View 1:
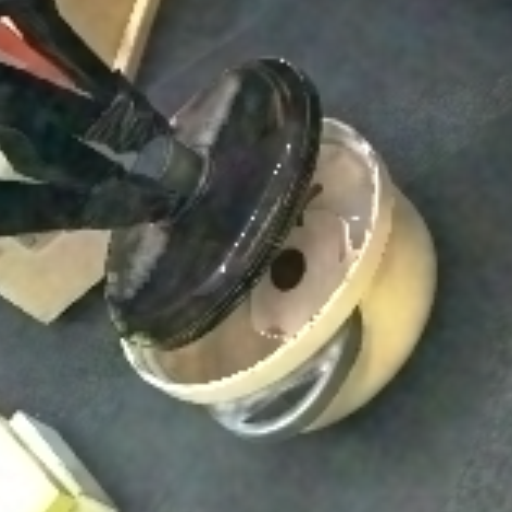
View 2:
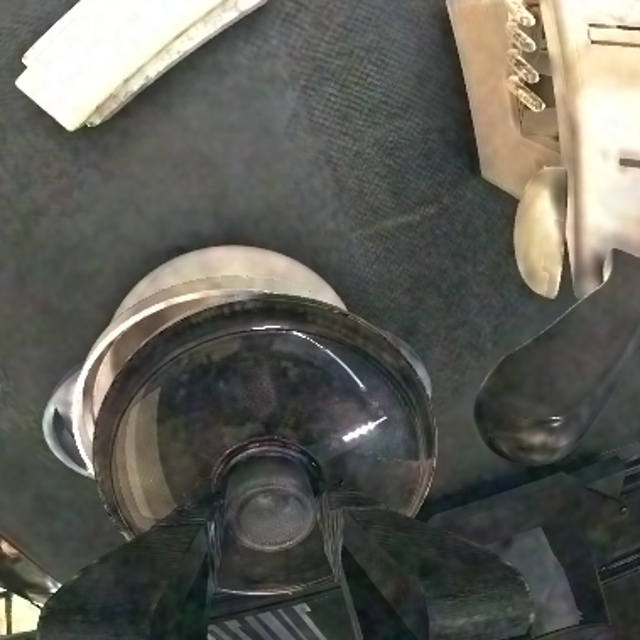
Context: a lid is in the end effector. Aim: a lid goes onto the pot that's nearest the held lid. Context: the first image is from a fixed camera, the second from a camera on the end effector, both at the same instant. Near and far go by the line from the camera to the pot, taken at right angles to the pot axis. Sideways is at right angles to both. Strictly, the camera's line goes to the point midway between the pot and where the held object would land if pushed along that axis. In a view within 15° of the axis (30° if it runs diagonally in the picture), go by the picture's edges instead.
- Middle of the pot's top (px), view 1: (245, 243)
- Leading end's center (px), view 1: (217, 201)
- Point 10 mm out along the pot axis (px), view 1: (228, 228)
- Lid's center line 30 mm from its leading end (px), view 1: (147, 165)
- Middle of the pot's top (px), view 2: (233, 438)
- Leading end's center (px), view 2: (266, 464)
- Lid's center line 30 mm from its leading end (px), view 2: (272, 520)
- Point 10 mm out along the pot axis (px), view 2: (233, 458)
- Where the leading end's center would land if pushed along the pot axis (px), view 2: (263, 434)
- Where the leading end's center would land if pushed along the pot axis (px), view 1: (242, 223)
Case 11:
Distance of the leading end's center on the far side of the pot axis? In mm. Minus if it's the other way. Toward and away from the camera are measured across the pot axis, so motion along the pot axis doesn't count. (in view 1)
9.9
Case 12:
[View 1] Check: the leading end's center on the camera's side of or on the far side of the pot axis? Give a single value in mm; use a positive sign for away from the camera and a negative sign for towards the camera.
9.9
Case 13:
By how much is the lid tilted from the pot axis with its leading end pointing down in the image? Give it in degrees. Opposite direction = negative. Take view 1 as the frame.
-12
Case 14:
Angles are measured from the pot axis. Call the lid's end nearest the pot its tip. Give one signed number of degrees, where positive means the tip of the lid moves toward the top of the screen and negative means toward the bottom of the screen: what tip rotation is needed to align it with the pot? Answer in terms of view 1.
-12
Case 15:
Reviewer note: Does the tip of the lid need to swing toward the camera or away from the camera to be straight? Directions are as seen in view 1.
The tip needs to swing 7° away from the camera.
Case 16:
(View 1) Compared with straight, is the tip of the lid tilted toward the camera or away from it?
The tip is tilted 7° toward the camera.
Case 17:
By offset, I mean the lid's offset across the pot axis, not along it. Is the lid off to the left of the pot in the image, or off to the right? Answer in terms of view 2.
It's off to the right.
